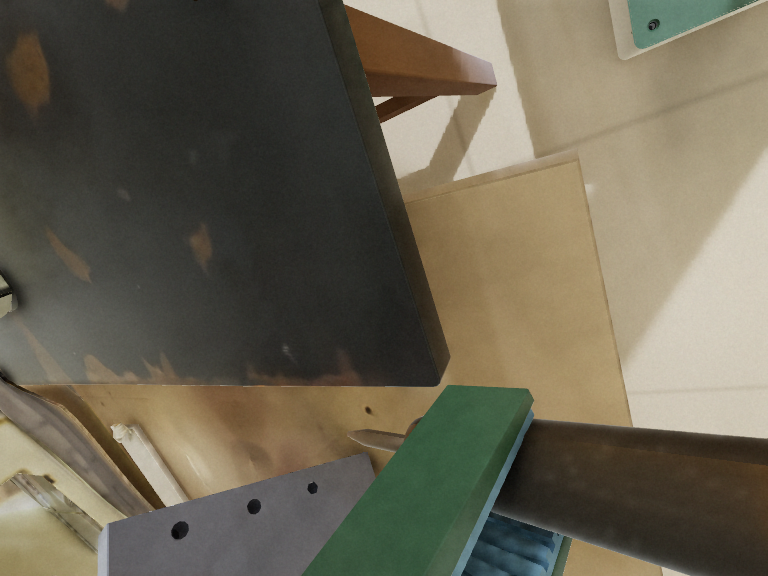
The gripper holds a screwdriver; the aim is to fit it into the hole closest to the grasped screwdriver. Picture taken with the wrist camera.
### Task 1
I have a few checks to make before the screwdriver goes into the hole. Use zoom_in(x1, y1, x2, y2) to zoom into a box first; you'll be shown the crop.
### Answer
zoom_in(200, 330, 420, 550)
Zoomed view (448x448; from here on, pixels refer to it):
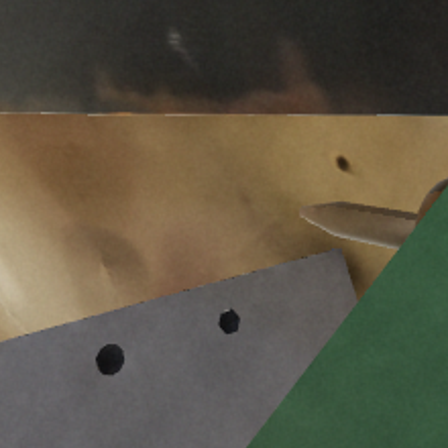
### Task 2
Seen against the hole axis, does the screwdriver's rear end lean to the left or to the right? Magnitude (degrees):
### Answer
8° right
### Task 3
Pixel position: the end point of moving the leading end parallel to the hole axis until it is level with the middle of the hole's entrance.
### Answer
[113, 341]
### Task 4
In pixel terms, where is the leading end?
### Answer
[303, 211]
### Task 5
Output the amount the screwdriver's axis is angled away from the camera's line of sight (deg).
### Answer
36
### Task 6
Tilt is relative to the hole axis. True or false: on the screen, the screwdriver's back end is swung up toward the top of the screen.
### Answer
False
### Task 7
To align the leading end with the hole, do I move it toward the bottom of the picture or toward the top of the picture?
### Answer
Down
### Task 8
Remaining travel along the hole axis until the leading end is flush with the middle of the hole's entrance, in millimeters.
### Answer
93.5 mm
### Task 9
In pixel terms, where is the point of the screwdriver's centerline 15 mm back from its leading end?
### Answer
[353, 221]
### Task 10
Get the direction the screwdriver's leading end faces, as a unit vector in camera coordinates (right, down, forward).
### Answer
[-0.64, 0.18, 0.75]
